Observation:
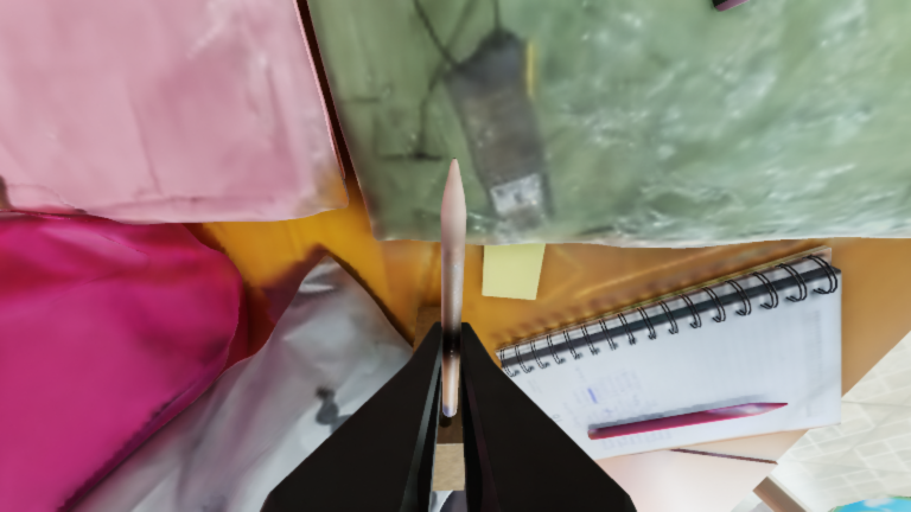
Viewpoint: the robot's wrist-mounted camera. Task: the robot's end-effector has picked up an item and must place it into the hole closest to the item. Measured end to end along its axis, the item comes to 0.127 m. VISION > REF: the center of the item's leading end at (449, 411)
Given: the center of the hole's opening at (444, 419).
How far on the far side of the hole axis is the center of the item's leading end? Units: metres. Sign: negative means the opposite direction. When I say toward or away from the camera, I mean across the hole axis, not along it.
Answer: 0.003
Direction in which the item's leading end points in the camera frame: [-0.02, 0.81, 0.58]
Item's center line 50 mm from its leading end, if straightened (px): (452, 339)
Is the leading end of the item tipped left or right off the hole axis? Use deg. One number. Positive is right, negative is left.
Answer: 0.5
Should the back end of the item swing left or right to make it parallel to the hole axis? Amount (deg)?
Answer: Right, 0.5°
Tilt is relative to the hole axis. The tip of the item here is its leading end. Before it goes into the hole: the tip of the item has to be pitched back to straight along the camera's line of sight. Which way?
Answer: Toward the lens
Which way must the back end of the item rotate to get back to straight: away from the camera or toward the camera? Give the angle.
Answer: Away from the camera, 6.2°
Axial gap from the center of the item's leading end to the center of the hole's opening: 0.003 m
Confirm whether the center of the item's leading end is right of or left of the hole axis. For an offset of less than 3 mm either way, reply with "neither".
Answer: neither
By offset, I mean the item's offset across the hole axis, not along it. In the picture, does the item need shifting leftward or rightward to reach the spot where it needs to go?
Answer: It needs shifting leftward.
